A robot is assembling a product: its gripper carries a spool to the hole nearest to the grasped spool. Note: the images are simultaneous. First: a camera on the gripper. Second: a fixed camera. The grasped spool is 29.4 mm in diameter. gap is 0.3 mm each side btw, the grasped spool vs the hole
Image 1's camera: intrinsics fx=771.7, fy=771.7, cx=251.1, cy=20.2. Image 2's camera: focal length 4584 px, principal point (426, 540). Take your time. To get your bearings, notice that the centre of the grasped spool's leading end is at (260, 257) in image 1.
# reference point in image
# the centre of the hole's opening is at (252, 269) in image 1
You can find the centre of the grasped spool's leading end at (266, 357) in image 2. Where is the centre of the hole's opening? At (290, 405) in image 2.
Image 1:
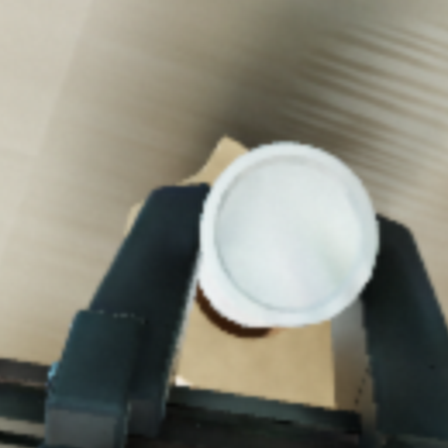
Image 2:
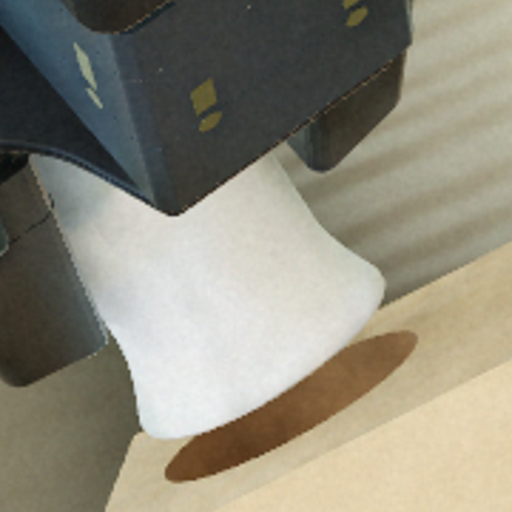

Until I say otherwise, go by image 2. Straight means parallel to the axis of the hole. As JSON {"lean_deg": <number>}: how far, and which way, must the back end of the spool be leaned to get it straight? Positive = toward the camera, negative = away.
{"lean_deg": -5}

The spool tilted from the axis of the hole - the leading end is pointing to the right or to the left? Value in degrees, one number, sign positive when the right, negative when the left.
3

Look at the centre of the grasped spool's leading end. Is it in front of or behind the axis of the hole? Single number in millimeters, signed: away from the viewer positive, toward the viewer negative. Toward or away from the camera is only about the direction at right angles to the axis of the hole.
2.0

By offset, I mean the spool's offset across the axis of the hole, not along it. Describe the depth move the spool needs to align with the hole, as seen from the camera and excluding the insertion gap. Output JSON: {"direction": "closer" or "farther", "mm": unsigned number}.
{"direction": "closer", "mm": 2.0}
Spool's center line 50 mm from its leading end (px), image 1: (288, 232)
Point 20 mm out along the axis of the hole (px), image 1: (268, 256)
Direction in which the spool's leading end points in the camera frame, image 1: [-0.08, 0.37, 0.93]
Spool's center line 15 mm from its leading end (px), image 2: (189, 239)
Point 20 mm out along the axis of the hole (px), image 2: (196, 240)
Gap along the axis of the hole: 5.4 mm
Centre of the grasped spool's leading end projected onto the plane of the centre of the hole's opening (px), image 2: (291, 401)
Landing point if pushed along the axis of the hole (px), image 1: (256, 261)
